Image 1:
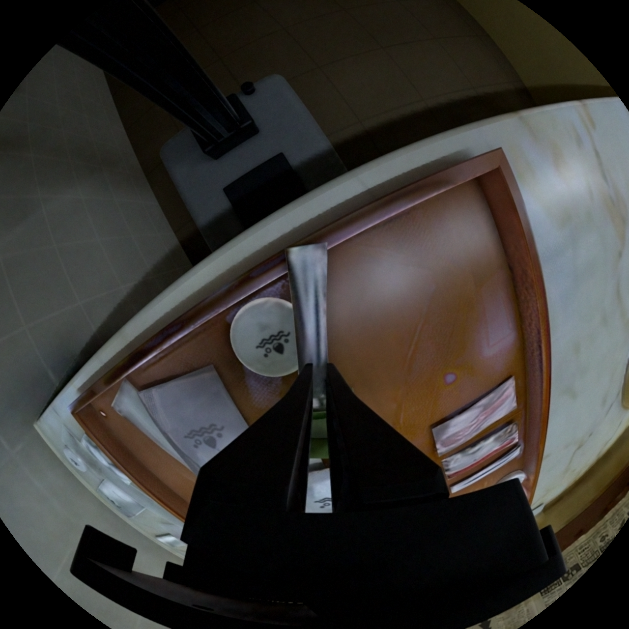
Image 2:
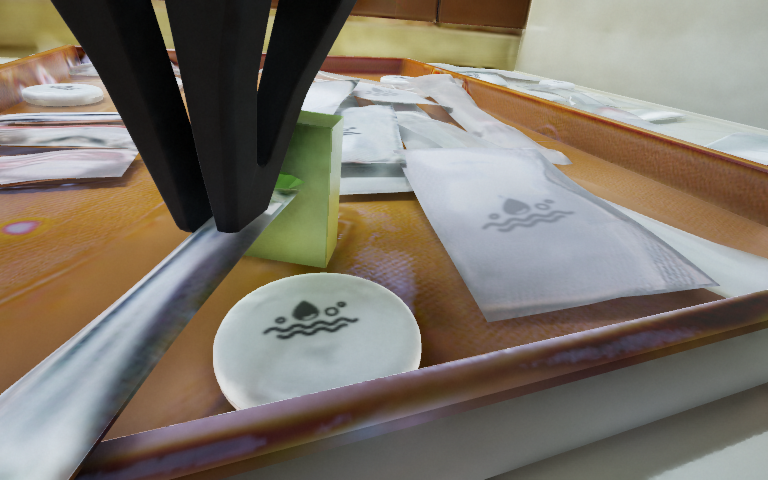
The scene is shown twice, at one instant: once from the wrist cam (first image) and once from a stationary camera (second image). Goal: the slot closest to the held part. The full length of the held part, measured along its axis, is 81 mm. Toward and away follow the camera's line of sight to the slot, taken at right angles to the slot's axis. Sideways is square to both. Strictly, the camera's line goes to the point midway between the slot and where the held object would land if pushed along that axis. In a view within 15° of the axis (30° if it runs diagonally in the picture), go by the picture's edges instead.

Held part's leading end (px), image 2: [270, 187]
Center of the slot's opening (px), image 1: [316, 416]
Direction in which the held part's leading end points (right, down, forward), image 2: [0.12, -0.48, 0.87]
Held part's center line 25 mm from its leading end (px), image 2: [229, 229]
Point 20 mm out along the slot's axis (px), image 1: [314, 382]
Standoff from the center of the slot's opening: 0.0 cm
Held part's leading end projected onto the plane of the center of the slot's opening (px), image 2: [271, 186]
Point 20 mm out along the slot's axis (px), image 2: [239, 210]
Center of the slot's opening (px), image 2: [271, 179]

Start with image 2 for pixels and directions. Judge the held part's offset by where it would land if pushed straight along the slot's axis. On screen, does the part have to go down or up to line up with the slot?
Up

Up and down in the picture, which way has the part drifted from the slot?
Down

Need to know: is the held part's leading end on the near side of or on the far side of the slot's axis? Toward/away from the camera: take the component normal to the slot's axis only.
Far side

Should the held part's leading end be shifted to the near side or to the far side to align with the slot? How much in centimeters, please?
Near side, 0.2 cm
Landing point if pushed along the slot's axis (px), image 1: [316, 413]
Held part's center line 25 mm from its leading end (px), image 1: [313, 370]
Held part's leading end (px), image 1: [316, 413]
